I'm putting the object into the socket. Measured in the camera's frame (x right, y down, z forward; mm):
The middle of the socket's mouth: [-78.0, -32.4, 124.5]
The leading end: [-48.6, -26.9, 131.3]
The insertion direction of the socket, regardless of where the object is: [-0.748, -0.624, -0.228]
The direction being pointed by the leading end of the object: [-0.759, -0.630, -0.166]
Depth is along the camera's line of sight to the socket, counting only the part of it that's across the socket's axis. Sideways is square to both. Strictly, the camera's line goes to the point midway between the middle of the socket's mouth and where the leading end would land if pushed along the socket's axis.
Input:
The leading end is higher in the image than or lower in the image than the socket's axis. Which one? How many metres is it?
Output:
Higher, 0.0146 m
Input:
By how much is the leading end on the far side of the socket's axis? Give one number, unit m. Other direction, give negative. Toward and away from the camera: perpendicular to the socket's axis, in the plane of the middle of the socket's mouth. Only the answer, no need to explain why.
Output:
-0.0012
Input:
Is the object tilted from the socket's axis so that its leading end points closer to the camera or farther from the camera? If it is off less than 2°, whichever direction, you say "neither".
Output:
Farther
